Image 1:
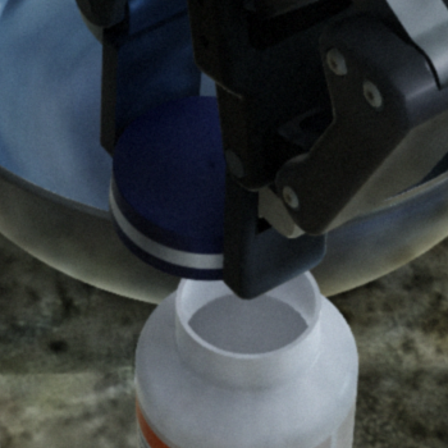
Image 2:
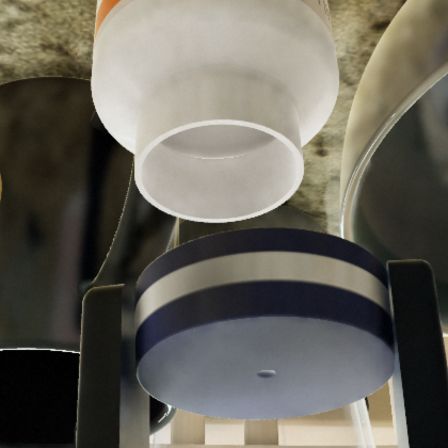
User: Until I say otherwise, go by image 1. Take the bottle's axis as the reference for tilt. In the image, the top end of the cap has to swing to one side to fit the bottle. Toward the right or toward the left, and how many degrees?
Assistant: Toward the left, 2°
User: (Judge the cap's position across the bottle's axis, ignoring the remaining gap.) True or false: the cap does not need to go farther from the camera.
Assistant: True
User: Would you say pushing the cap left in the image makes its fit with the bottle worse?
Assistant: Yes
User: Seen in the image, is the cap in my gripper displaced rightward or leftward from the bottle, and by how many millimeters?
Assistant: Leftward, 9.4 mm
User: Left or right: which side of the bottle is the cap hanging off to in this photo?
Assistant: left
